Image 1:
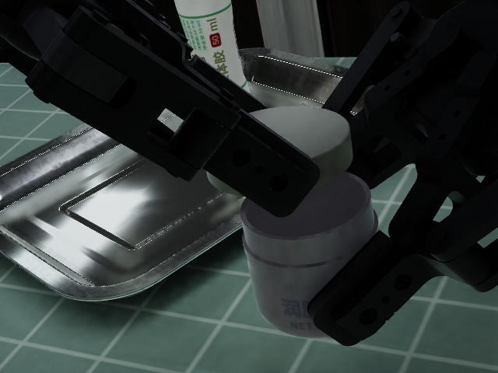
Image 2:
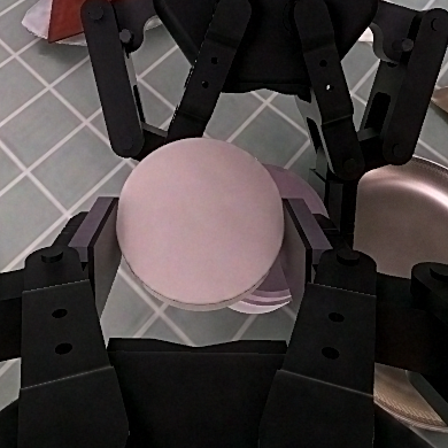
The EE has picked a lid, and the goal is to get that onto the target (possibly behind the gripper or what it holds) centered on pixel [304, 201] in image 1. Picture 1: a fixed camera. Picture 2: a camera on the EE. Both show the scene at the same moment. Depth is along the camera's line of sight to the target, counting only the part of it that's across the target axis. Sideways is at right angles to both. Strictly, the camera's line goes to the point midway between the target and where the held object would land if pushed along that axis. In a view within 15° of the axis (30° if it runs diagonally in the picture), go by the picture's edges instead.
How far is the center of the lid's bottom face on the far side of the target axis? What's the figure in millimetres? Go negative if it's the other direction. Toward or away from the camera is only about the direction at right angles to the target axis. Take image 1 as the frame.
+21.9
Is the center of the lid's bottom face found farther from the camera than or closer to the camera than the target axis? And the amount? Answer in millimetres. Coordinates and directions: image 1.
farther, 21.9 mm
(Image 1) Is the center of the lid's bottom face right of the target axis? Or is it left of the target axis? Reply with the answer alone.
left
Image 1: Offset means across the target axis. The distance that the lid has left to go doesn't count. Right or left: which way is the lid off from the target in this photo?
It's off to the left.
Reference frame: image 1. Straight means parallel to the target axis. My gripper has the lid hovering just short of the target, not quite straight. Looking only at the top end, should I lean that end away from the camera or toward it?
Toward the camera.
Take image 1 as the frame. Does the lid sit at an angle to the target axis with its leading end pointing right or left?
left
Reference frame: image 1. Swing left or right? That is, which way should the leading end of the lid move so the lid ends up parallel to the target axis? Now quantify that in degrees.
right, 3°
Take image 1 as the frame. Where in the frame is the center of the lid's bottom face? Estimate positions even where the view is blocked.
(279, 163)
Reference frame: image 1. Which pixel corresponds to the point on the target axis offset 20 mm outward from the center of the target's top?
(295, 151)
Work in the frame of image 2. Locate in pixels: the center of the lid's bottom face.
(200, 223)
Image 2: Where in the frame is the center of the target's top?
(265, 225)
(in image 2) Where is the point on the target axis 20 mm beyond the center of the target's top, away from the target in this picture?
(277, 208)
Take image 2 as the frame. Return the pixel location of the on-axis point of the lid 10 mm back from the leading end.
(199, 213)
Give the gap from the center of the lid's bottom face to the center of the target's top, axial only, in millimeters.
4.3 mm
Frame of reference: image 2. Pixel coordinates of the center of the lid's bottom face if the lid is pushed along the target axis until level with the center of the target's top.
(199, 226)
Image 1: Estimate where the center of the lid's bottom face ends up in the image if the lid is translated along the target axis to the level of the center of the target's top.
(281, 173)
